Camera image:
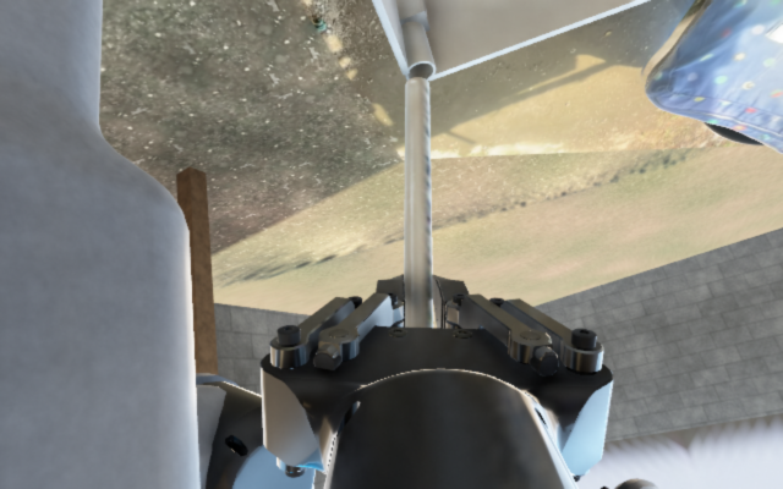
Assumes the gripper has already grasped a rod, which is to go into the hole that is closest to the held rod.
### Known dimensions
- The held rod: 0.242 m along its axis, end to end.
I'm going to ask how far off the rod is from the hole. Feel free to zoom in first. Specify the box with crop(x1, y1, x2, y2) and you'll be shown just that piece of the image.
crop(350, 10, 490, 150)
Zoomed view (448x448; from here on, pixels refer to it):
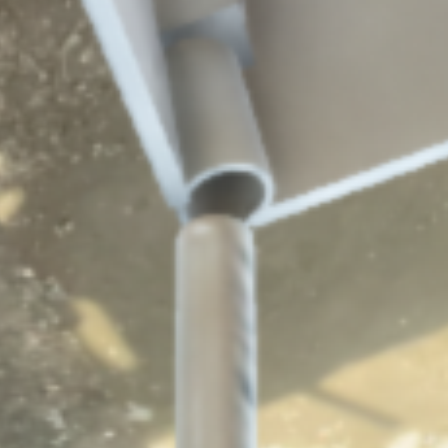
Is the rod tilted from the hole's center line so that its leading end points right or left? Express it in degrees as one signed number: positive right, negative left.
+12
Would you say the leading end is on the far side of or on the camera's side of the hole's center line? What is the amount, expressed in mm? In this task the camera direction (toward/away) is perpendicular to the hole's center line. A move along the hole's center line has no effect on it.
5.2 mm to the far side
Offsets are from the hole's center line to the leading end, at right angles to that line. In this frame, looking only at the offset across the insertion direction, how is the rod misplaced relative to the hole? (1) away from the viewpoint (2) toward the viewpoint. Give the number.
1
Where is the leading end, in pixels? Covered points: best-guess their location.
(214, 240)
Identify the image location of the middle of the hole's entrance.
(225, 201)
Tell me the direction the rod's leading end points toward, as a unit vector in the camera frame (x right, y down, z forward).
[0.02, -0.93, 0.36]
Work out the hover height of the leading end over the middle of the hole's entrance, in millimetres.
3.4
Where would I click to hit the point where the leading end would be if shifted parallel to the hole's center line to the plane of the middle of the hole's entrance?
(210, 225)
